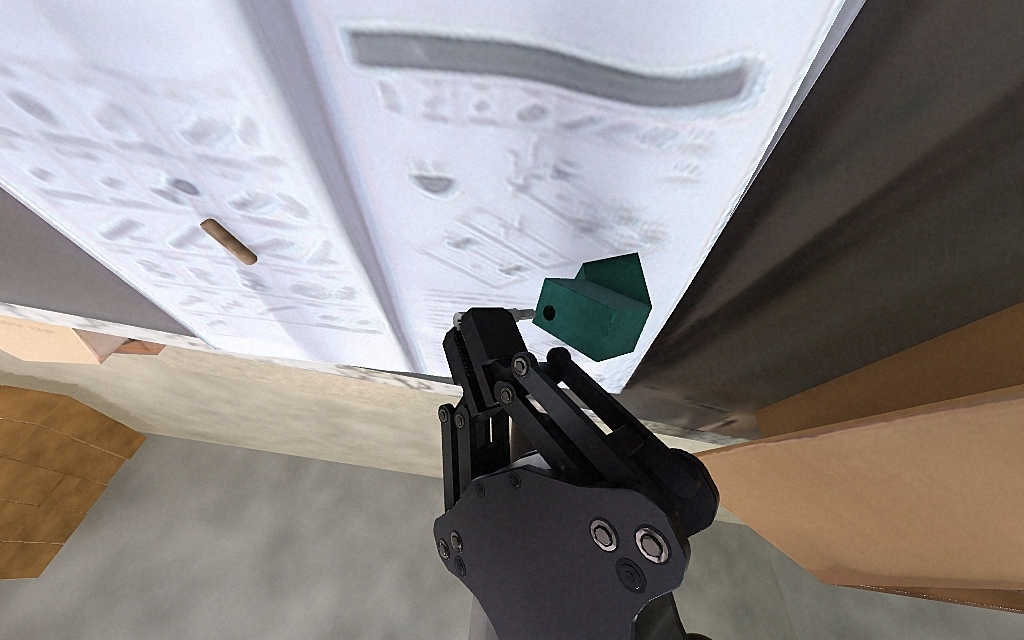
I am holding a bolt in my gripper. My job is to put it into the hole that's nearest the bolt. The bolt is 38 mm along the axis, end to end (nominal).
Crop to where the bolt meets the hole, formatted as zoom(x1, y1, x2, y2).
zoom(480, 250, 580, 350)
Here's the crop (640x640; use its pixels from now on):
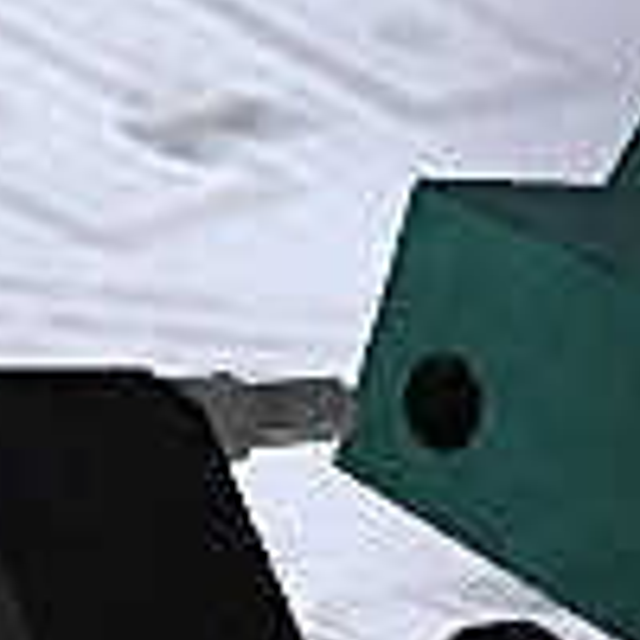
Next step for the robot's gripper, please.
Shift the bolt 5.1 mm away from the camera. Then push it straight in.
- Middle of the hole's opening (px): [442, 402]
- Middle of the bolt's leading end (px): [331, 408]
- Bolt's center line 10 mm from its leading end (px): [226, 419]
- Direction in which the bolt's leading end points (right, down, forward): [0.70, -0.08, 0.71]
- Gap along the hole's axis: 17.4 mm
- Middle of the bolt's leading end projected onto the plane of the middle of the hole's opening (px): [496, 395]
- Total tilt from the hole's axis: 2°
